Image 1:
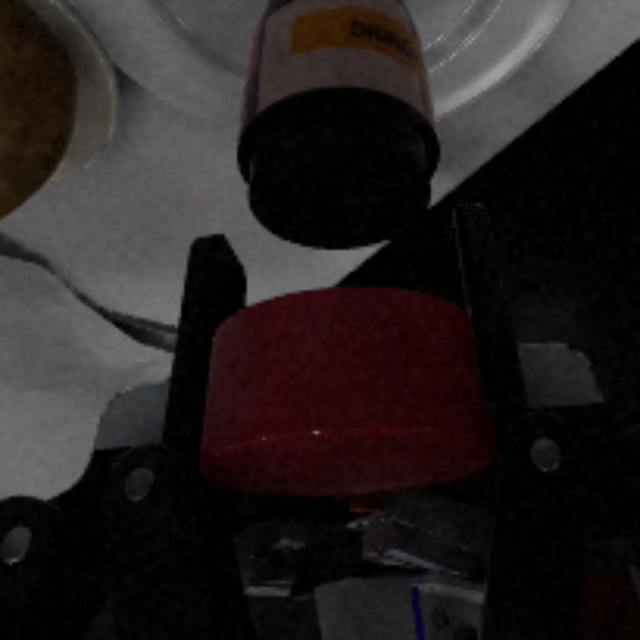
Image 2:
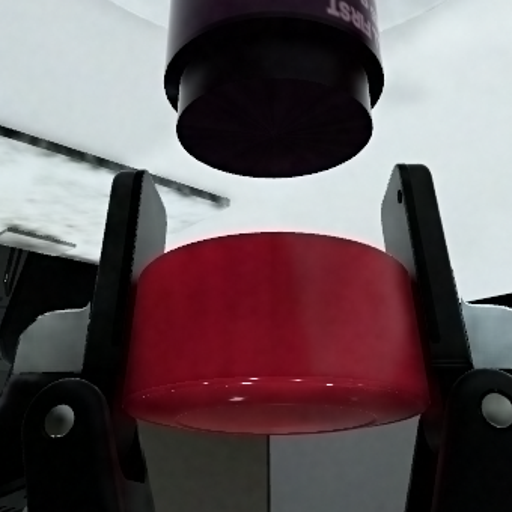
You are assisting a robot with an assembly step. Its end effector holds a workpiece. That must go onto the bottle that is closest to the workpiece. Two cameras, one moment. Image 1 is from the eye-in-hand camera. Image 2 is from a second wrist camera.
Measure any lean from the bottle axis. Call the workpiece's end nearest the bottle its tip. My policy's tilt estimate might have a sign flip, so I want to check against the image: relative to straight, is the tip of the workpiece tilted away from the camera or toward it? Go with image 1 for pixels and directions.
The tip is tilted toward the camera.

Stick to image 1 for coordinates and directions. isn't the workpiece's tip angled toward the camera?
yes

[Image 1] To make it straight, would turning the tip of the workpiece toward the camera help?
No
